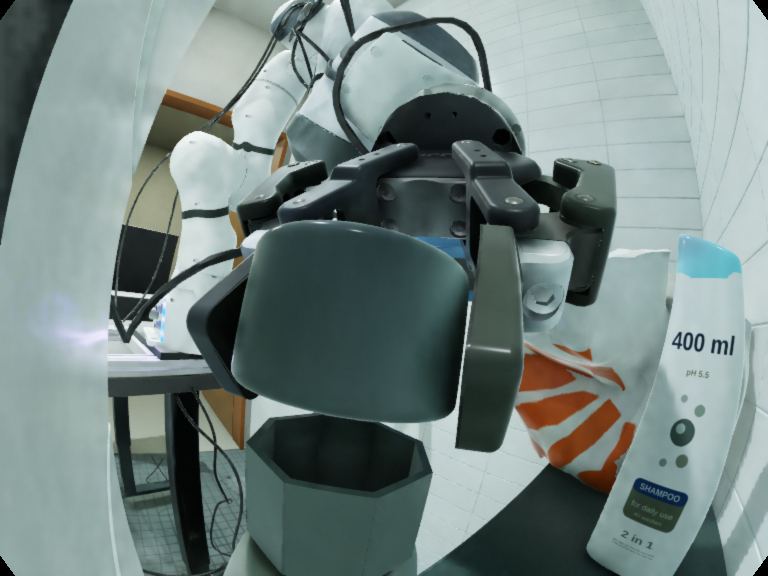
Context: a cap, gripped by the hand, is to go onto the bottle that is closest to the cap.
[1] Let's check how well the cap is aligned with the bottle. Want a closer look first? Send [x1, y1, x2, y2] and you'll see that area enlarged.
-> [100, 216, 460, 576]
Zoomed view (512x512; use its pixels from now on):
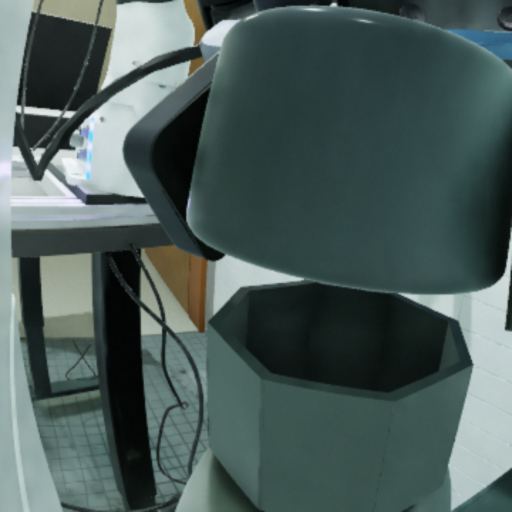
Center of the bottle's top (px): [345, 326]
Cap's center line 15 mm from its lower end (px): [366, 135]
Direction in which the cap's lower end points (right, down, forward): [-0.16, 0.96, -0.22]
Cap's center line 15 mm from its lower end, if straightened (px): [363, 133]
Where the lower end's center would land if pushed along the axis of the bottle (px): [337, 324]
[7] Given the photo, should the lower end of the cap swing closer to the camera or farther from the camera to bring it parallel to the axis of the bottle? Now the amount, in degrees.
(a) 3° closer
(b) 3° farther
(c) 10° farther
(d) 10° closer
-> c
